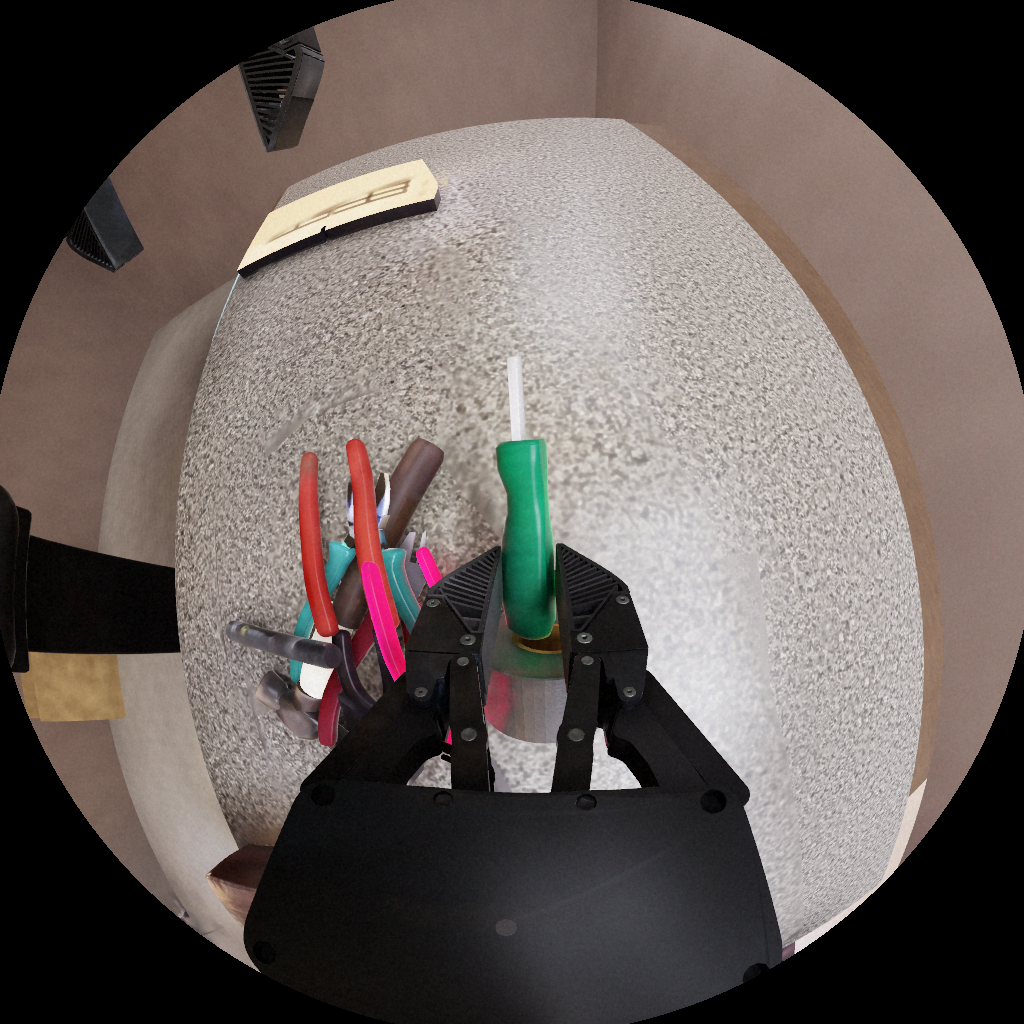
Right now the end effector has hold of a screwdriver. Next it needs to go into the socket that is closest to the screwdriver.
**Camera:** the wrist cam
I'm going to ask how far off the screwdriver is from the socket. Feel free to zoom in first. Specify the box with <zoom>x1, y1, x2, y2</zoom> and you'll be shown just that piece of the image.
<zoom>390, 440, 660, 710</zoom>
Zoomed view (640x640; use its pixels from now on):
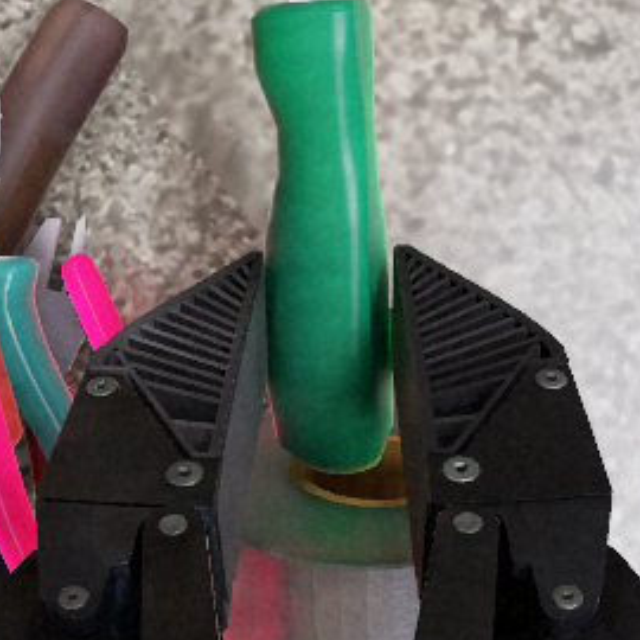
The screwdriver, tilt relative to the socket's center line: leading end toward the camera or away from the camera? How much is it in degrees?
Away, 4°
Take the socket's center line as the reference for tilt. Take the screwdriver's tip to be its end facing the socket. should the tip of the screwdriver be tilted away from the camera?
no
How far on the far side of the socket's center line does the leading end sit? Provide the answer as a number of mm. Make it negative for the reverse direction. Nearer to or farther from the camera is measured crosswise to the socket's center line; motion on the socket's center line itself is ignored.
0.2
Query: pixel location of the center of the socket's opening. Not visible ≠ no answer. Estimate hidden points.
(372,468)
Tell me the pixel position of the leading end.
(340,460)
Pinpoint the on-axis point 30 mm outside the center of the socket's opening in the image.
(367,337)
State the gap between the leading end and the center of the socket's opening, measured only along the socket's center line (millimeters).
2.1 mm
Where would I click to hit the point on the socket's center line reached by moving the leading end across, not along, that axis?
(371,459)
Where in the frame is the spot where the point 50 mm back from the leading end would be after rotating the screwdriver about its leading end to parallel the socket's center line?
(329,231)
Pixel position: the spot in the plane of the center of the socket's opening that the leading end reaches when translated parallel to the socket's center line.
(341,468)
